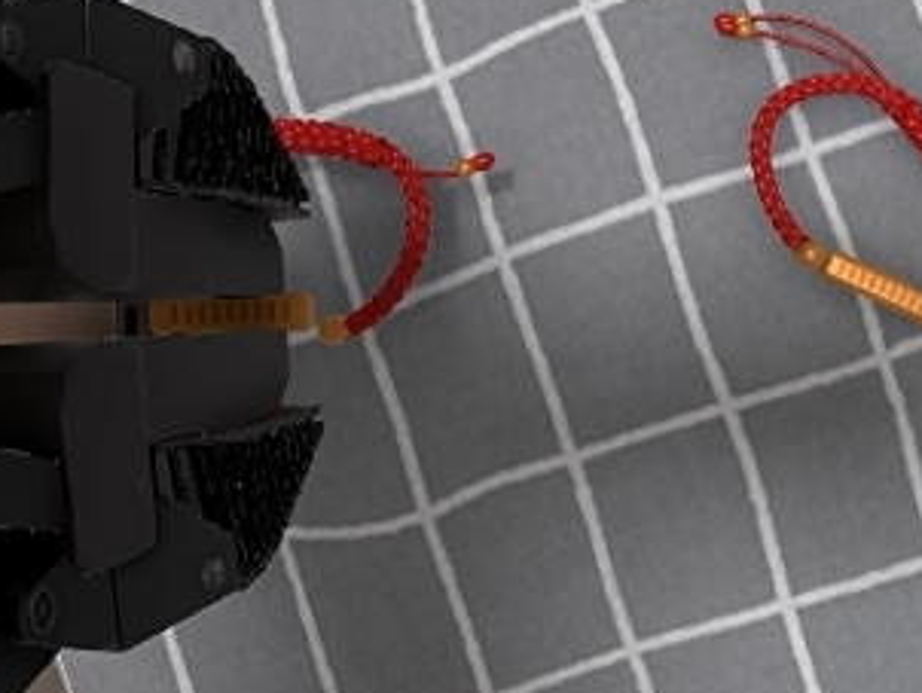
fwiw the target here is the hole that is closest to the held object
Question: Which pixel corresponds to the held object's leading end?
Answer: (151, 315)
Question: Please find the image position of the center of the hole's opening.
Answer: (131, 328)
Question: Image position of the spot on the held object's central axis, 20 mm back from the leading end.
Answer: (257, 312)
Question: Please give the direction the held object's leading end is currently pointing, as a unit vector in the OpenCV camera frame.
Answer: [-0.95, 0.02, -0.30]
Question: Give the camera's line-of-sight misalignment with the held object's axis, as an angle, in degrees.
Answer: 82
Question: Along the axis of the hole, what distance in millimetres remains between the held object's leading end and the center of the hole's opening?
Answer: 4.4 mm
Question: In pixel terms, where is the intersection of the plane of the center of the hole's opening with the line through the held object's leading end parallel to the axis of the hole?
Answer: (130, 316)
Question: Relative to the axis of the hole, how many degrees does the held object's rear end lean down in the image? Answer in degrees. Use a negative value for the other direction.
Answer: -1
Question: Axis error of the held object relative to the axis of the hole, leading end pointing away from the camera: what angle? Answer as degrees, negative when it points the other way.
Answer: -19
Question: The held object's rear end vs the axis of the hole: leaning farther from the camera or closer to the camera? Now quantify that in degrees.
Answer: 19° farther
